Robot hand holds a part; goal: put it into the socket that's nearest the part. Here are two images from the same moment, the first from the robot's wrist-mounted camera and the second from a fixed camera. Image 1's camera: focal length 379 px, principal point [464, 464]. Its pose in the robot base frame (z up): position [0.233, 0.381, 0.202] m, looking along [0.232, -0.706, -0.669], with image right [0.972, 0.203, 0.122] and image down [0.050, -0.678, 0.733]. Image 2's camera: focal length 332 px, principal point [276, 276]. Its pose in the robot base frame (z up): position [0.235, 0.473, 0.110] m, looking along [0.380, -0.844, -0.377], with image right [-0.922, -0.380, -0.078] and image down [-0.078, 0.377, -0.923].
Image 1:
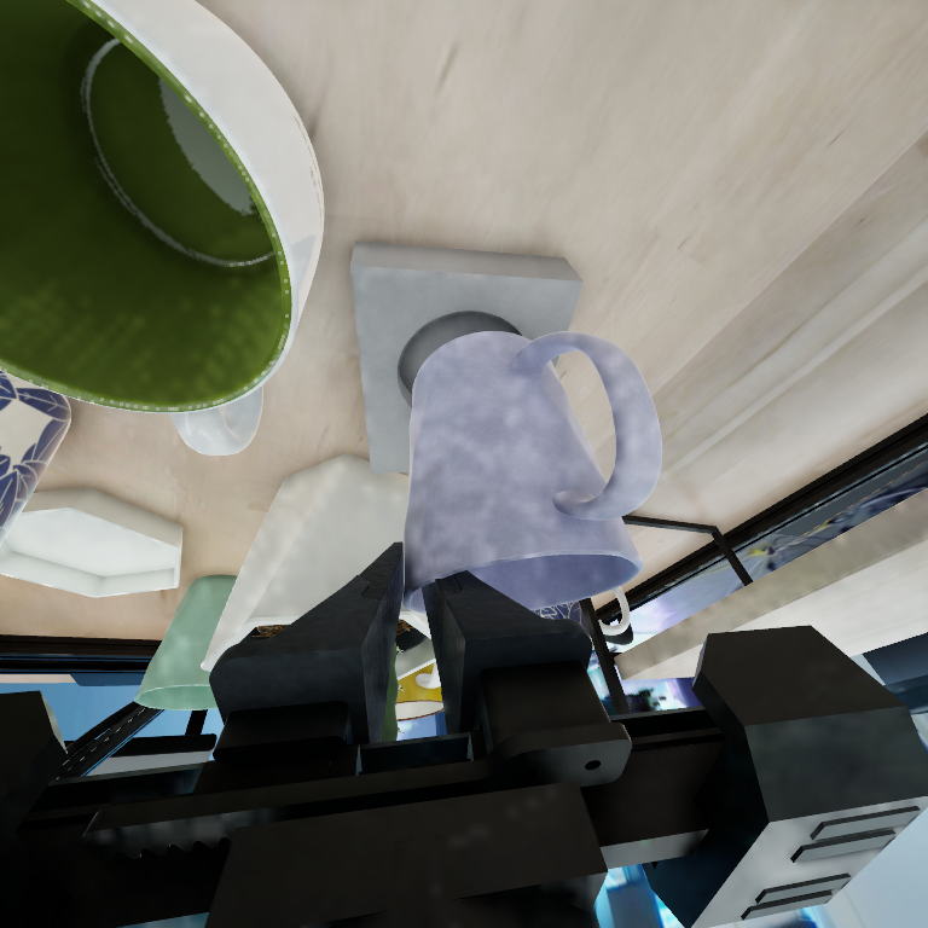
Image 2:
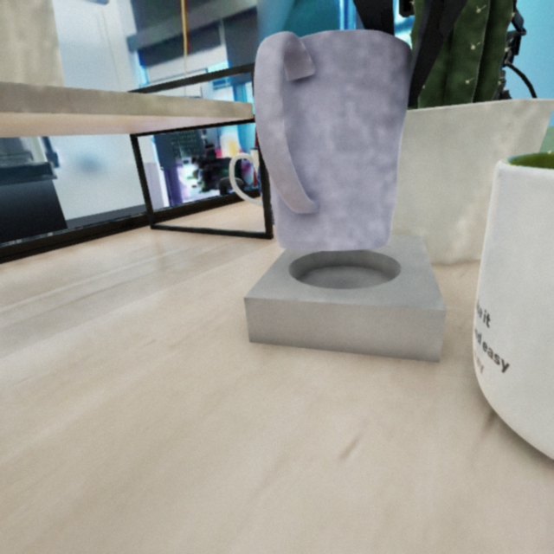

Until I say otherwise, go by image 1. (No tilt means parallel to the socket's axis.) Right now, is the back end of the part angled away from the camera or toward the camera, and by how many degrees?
Away from the camera, 10 degrees
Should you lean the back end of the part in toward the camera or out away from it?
toward
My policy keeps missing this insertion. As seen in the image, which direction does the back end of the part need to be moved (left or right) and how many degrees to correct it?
Right, 3 degrees
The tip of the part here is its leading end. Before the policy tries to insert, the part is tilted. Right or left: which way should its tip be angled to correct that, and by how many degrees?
Left, 3 degrees
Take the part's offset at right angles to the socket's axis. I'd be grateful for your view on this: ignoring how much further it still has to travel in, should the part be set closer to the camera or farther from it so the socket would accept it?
farther
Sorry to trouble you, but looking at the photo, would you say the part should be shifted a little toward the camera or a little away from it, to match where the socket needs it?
away
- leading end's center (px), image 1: [482, 386]
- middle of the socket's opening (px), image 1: [465, 376]
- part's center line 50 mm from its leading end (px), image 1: [498, 472]
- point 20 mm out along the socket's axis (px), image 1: [470, 399]
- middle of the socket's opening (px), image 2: [343, 266]
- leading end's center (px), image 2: [332, 243]
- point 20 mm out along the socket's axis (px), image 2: [342, 236]
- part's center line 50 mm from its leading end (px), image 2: [331, 160]
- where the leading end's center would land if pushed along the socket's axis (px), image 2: [332, 268]
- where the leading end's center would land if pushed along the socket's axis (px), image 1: [477, 367]
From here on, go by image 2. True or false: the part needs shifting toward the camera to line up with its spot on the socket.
False
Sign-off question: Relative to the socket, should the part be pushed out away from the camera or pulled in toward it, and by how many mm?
Out away from the camera, 5 mm
